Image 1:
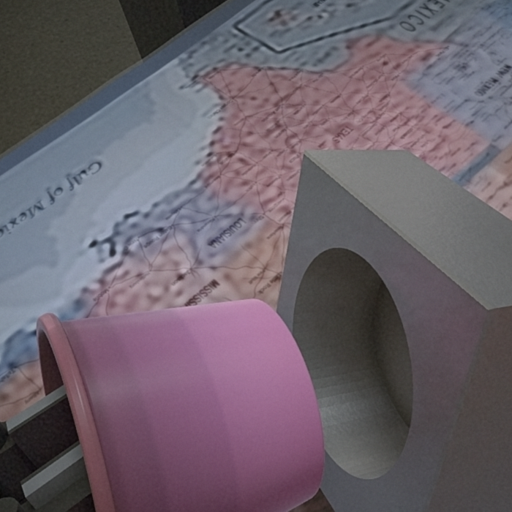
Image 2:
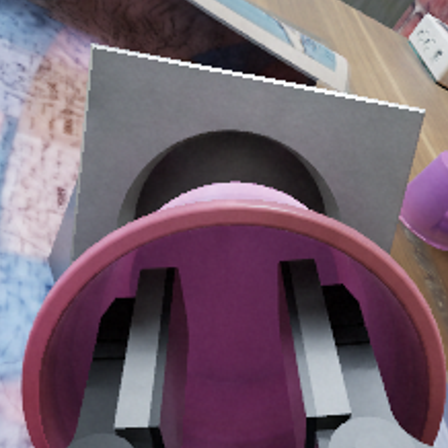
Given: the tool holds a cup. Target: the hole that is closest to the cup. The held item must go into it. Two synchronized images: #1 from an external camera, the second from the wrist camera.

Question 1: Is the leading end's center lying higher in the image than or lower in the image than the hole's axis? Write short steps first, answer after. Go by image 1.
Leading end at (275, 398), hole at (344, 361)
Gap along the axis ≈ 21.8 mm
Pushed straight in, it lands at (344, 384)
Its miss has a component of 21.8 px down in the image
Scale that way ≈ 3.52 px/mm
Offset = 21.8 / 3.52 = 6.2 mm
=> lower

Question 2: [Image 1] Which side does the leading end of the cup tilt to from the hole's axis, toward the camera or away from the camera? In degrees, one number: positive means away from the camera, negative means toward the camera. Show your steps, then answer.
If it were straight, the cup would be seen about 66° from end-on
It's seen about 70° from end-on
Its back end leans 70 - 66 = 4° away from the camera, so its leading end points toward the camera
=> -4

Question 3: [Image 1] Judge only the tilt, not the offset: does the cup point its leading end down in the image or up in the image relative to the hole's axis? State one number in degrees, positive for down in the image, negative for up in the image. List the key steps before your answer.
Leading end at (275, 398)
30 mm back along its center line: (167, 432)
If it were straight, that would be at (166, 419)
The difference has a component of 13.1 px down in the image
At about 4.06 px/mm, that's 13.1 / 4.06 = 3.2 mm
Its back end leans asin(3.2 / 30) = 6° that way, so its leading end points up in the image
=> -6

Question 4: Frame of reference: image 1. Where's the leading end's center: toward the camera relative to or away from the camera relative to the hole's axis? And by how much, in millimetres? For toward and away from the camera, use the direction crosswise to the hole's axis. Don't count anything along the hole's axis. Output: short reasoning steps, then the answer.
Leading end at (275, 398), hole at (344, 361)
Gap along the axis ≈ 21.8 mm
Pushed straight in, it lands at (344, 384)
Its miss has a component of 4.2 px away from the camera
Scale that way ≈ 1.71 px/mm
Offset = 4.2 / 1.71 = 2.5 mm
=> away, 2.5 mm
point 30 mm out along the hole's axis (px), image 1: (247, 379)
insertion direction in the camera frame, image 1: [0.85, -0.07, 0.53]
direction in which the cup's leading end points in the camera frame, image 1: [0.85, -0.19, 0.49]
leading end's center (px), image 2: (234, 291)
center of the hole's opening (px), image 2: (230, 249)
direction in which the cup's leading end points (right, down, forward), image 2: [-0.03, -0.39, 0.92]
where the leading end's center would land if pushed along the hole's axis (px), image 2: (234, 271)

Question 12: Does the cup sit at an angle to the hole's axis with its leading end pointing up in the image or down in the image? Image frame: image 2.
up

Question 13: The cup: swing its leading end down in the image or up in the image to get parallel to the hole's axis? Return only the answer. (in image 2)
down
